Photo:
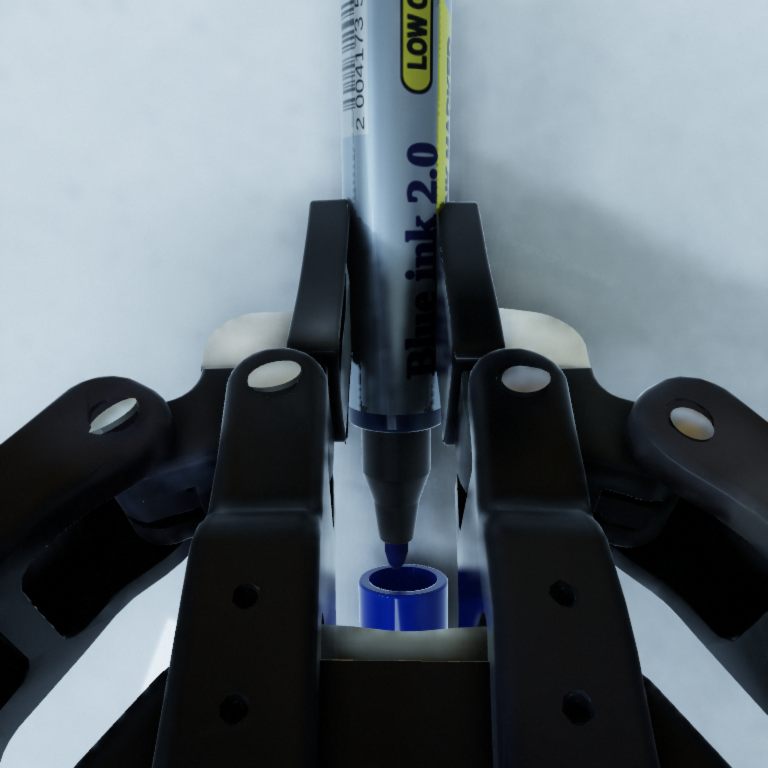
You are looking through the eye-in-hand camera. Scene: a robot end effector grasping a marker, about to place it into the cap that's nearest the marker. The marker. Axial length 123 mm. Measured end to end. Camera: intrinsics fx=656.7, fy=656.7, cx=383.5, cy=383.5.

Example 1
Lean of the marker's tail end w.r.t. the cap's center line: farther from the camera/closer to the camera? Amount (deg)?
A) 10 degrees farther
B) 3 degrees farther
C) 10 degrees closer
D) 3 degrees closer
C
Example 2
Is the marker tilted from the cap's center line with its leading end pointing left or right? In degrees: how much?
0 degrees
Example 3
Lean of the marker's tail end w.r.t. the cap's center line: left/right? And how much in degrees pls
0 degrees
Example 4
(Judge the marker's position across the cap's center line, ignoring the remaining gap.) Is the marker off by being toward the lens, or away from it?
Toward the lens, 1.1 mm.
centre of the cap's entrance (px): [403, 578]
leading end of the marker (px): [396, 569]
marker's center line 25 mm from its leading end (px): [396, 448]
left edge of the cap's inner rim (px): [368, 578]
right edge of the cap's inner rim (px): [437, 578]
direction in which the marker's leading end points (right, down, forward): [0.01, 0.97, 0.23]
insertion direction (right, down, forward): [0.01, 1.00, 0.07]
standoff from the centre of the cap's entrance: 0.0023 m
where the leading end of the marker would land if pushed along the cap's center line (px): [396, 580]
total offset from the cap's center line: 0.0017 m
